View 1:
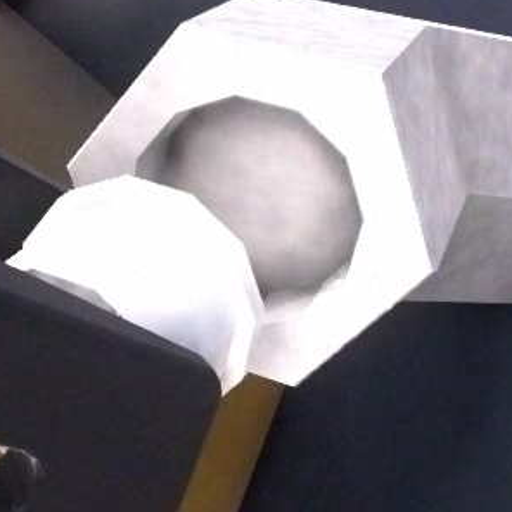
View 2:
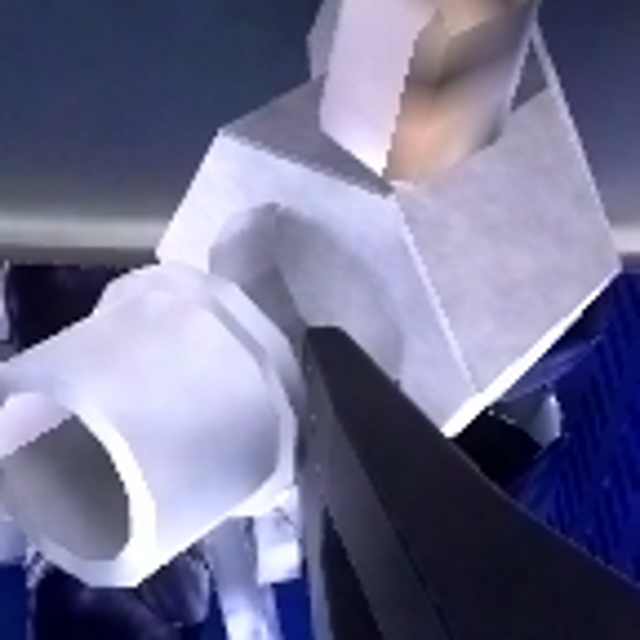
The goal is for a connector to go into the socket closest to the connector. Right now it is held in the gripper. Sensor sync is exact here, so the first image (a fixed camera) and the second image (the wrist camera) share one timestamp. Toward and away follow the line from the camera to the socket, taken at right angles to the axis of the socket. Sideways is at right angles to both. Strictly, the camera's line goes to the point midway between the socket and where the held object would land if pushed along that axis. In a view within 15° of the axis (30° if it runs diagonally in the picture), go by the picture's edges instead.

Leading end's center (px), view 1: [141, 298]
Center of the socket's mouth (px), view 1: [239, 217]
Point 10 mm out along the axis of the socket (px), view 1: [209, 248]
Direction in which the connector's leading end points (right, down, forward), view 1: [0.47, -0.46, 0.75]
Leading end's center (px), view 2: [205, 386]
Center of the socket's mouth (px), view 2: [300, 320]
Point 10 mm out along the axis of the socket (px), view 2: [230, 368]
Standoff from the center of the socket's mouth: 17 mm
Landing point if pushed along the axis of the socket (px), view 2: [331, 301]
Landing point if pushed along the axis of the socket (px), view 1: [199, 240]

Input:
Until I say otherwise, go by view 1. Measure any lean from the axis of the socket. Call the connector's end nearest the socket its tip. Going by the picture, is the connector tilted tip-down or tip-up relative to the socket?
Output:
tip-up

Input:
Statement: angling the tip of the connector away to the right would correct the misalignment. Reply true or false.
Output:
false

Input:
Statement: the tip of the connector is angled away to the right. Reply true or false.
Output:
true

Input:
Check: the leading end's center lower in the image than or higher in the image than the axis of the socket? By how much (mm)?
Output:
Lower, 3 mm

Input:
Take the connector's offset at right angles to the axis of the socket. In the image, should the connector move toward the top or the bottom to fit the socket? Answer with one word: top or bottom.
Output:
top

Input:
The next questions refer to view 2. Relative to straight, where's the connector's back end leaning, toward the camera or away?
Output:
It's leaning toward the camera.
